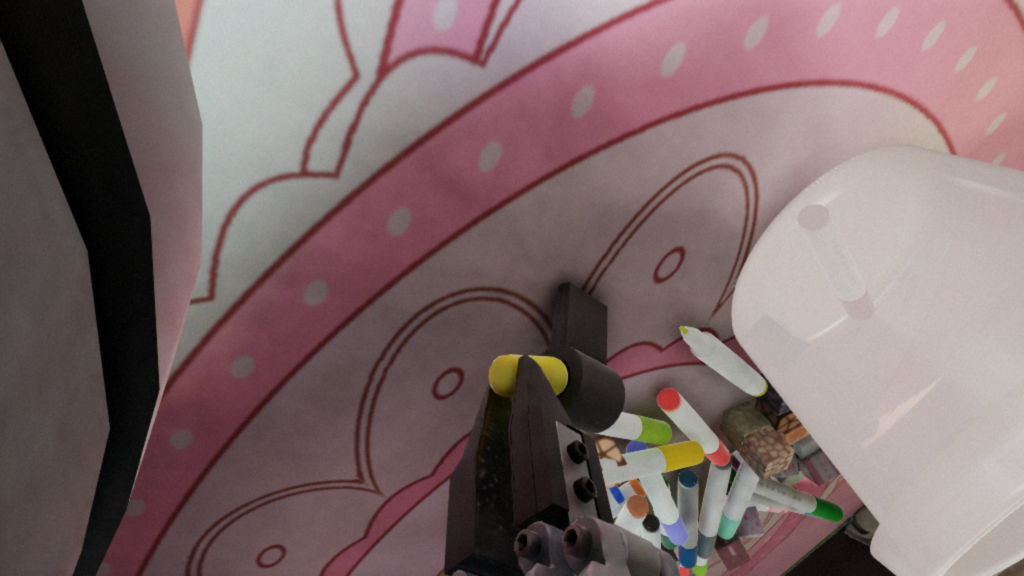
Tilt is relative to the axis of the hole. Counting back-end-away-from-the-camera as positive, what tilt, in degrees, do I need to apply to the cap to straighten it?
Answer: 13 degrees
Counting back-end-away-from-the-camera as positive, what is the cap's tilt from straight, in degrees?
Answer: -13 degrees
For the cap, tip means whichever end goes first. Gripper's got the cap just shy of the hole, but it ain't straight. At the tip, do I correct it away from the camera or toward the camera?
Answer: Toward
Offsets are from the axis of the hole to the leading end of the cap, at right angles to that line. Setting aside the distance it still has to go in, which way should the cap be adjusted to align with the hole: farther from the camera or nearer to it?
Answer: Farther
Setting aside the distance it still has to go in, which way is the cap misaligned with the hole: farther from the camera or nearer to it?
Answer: Nearer
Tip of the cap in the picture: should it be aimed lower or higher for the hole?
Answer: lower
